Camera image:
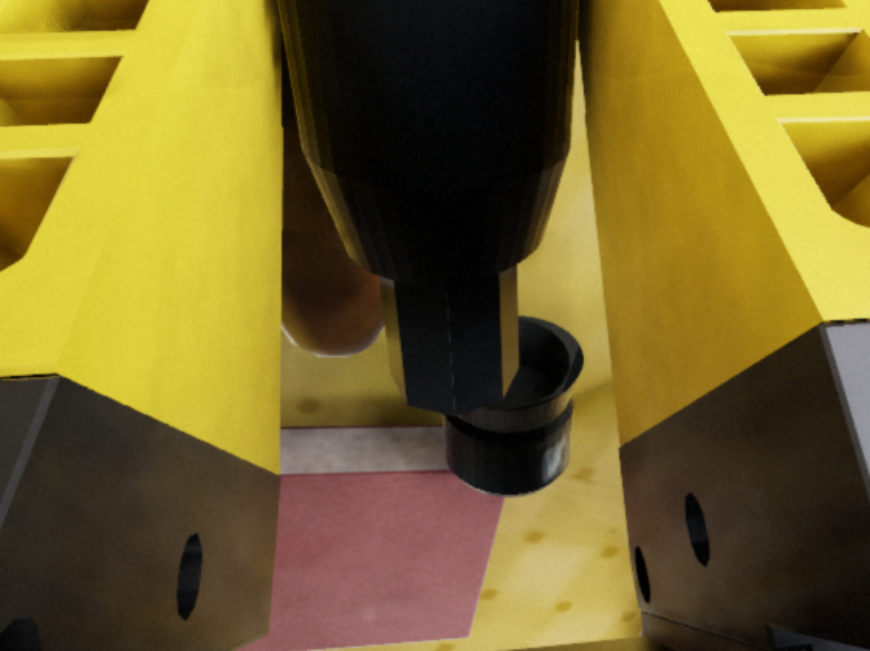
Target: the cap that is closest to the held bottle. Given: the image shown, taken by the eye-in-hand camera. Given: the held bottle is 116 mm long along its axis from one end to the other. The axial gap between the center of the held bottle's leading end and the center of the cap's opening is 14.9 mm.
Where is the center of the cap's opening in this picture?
[509, 360]
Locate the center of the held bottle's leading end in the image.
[455, 371]
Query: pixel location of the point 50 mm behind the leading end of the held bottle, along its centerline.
[437, 44]
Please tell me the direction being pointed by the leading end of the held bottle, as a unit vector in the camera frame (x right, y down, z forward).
[0.01, 0.89, 0.45]
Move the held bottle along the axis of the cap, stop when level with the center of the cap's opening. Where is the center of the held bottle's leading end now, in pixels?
[457, 440]
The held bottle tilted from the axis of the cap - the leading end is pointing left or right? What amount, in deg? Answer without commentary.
Right, 1°
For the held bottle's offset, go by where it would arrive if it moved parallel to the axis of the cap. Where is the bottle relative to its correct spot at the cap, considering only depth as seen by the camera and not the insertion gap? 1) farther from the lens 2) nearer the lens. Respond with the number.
2
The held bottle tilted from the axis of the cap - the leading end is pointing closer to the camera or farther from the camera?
Closer
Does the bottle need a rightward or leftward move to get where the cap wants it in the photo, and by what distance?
Rightward, 8.8 mm
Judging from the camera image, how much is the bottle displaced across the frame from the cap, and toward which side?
8.8 mm toward the left
